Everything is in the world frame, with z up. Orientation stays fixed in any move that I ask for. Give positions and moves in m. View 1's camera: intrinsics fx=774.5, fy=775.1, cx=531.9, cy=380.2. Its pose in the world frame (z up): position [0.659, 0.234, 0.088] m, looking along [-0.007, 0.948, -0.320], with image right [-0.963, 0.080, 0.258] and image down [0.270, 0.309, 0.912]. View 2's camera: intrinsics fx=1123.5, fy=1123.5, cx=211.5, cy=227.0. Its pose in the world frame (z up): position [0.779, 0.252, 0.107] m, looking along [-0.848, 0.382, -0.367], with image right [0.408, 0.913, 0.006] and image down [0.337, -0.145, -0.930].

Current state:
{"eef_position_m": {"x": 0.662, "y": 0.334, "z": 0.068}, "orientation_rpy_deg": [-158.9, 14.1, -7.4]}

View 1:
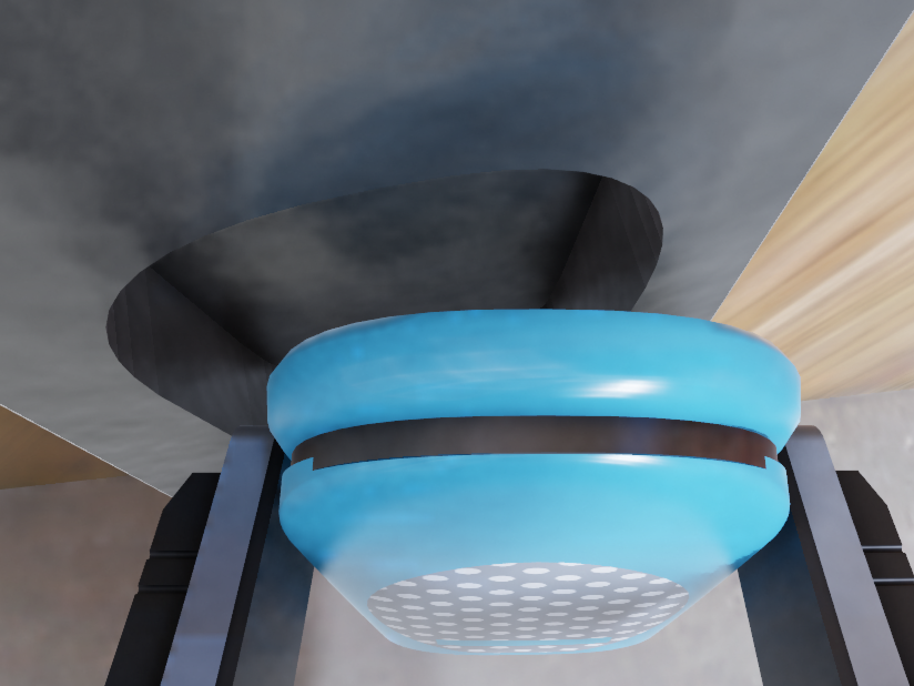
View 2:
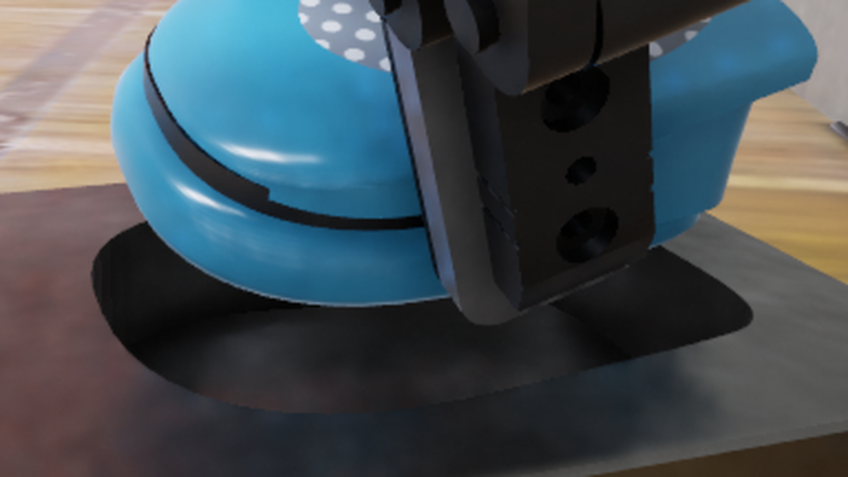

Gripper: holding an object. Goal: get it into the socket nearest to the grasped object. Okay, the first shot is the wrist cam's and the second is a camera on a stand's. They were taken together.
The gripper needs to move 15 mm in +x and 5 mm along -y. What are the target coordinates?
{"x": 0.677, "y": 0.329, "z": 0.068}
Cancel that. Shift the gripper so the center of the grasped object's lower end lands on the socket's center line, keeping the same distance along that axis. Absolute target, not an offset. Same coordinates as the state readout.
{"x": 0.674, "y": 0.328, "z": 0.068}
